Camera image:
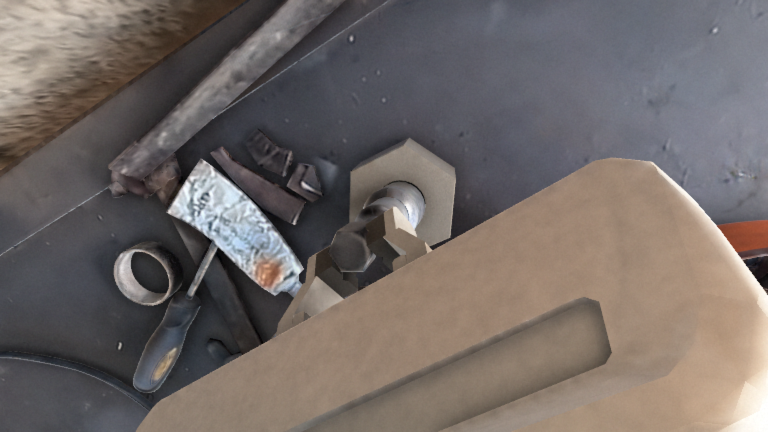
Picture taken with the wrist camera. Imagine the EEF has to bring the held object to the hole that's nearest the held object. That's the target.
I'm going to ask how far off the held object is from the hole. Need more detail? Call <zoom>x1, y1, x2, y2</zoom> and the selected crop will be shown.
<zoom>290, 150, 480, 340</zoom>
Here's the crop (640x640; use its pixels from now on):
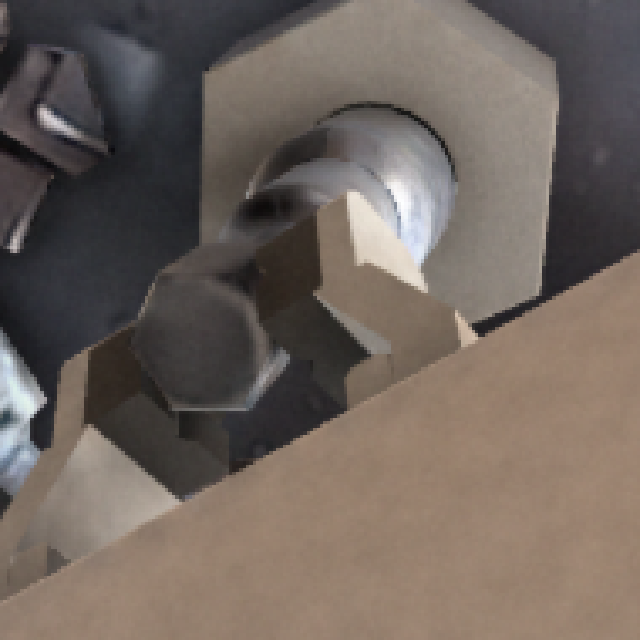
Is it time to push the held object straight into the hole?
No. Tilt the held object's rear end 7° right and 3° away from the camera, pivoting on its leading end. Then guide it straight in.
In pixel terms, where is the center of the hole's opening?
(372, 185)
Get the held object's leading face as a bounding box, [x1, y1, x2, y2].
[291, 106, 455, 271]
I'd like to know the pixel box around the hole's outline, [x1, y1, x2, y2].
[289, 102, 457, 265]
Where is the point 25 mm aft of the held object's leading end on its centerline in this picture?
(346, 213)
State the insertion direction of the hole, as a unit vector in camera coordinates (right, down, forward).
[0.14, -0.28, 0.95]
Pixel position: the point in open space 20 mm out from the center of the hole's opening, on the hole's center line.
(361, 213)
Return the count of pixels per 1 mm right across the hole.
5.1
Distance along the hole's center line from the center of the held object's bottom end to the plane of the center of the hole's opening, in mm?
3 mm
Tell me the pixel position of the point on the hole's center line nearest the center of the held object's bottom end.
(370, 189)
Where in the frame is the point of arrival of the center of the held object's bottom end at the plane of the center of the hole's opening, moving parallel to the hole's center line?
(373, 185)
